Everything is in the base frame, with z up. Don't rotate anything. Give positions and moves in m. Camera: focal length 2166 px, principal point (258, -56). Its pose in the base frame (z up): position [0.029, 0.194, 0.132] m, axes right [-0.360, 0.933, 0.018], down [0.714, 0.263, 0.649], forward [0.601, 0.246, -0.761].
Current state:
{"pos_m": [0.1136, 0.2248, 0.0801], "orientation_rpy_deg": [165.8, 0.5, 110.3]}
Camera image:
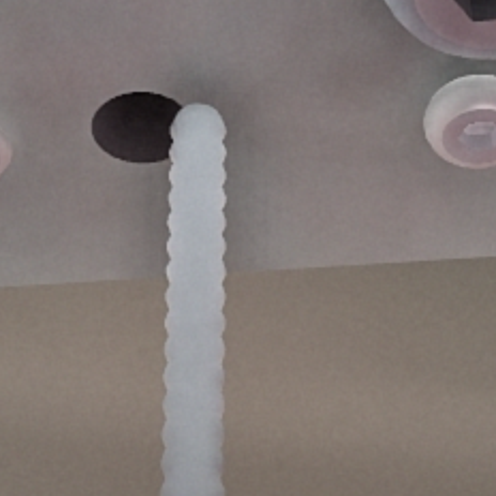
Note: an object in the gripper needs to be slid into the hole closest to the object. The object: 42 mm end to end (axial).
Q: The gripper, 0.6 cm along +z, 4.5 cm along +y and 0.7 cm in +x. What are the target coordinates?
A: [0.1206, 0.2698, 0.0861]
